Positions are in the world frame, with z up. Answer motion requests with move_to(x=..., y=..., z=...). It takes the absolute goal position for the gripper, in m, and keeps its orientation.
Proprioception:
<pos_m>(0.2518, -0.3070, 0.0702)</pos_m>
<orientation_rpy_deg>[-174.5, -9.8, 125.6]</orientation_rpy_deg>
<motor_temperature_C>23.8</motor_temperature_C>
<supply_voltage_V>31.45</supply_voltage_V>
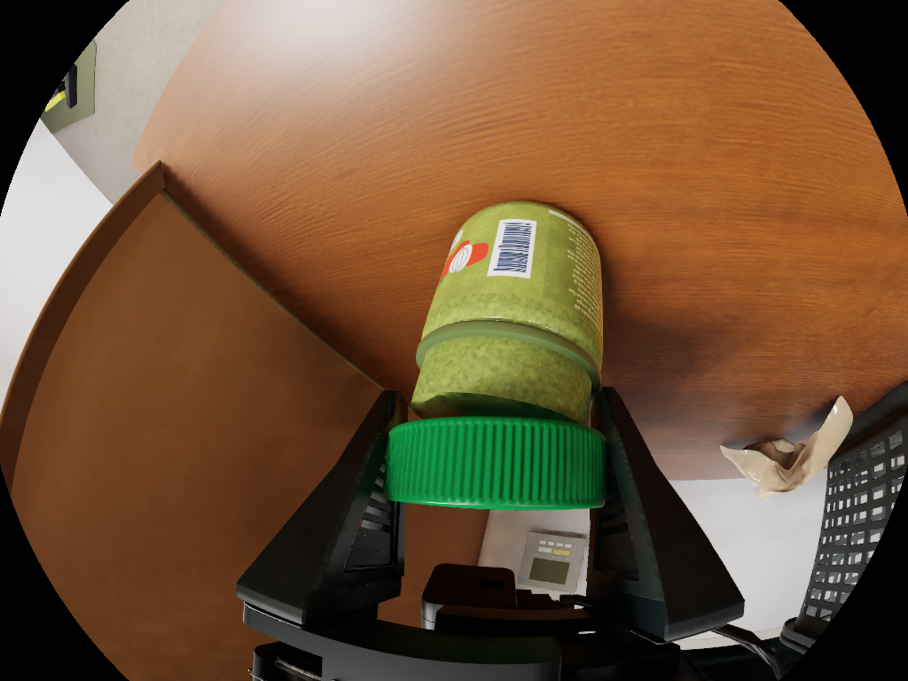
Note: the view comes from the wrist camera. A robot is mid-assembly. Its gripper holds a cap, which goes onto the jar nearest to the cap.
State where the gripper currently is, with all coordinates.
(0.2518, -0.3070, 0.0702)
